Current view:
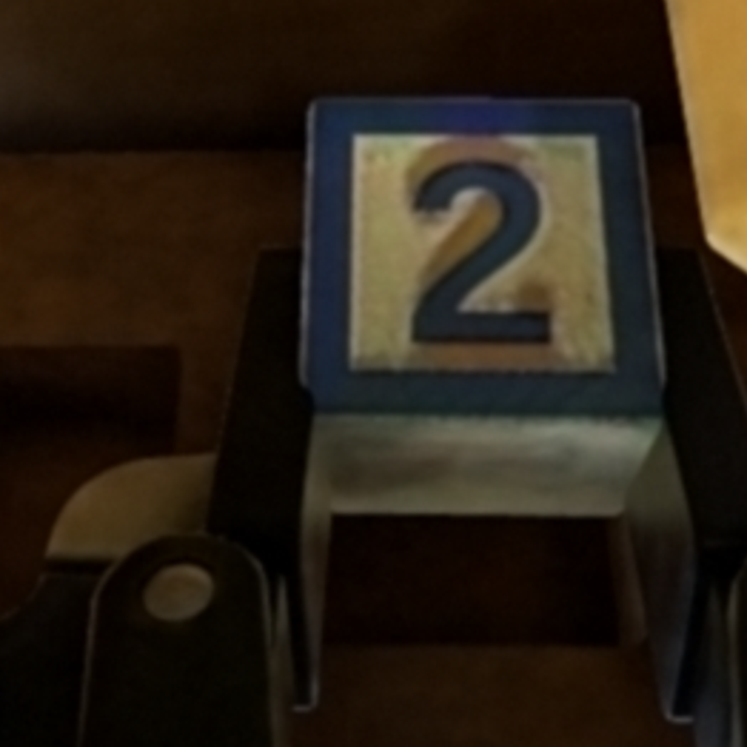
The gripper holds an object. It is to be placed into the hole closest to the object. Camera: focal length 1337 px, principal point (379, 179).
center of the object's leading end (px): (469, 370)
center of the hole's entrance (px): (467, 481)
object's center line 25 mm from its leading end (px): (480, 271)
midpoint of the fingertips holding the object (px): (470, 320)
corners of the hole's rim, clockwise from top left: (312, 341), (610, 337), (647, 645), (301, 648)
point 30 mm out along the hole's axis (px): (476, 336)
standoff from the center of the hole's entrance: 10 mm
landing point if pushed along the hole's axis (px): (467, 413)
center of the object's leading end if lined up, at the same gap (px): (469, 440)
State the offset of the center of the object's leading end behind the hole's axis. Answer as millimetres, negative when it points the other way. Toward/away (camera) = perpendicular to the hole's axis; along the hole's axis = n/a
8
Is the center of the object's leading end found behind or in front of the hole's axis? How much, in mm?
behind, 8 mm
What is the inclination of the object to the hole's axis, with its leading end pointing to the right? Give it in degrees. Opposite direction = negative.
-1
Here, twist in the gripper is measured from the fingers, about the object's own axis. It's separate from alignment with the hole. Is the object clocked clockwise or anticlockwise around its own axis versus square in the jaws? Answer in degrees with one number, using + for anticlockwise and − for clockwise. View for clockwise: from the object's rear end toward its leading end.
0
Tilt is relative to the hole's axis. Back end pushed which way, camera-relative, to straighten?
Away from the camera.
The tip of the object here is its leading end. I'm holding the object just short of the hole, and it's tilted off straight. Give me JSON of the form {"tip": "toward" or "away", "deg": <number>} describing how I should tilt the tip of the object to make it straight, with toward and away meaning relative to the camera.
{"tip": "toward", "deg": 9}
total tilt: 9°
